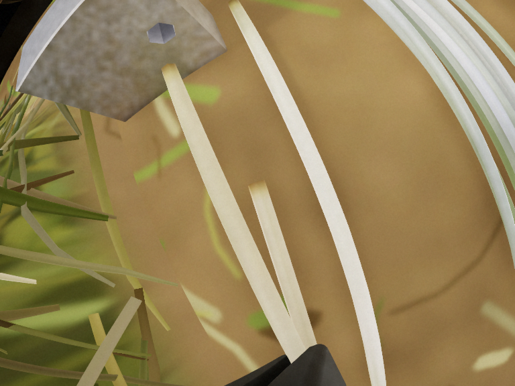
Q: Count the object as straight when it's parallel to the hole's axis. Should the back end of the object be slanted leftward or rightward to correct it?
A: It should be slanted leftward.
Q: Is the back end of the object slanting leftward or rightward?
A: It slants rightward.
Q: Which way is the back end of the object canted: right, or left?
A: It's canted right.
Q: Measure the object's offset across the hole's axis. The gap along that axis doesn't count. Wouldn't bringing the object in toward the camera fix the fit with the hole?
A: Yes
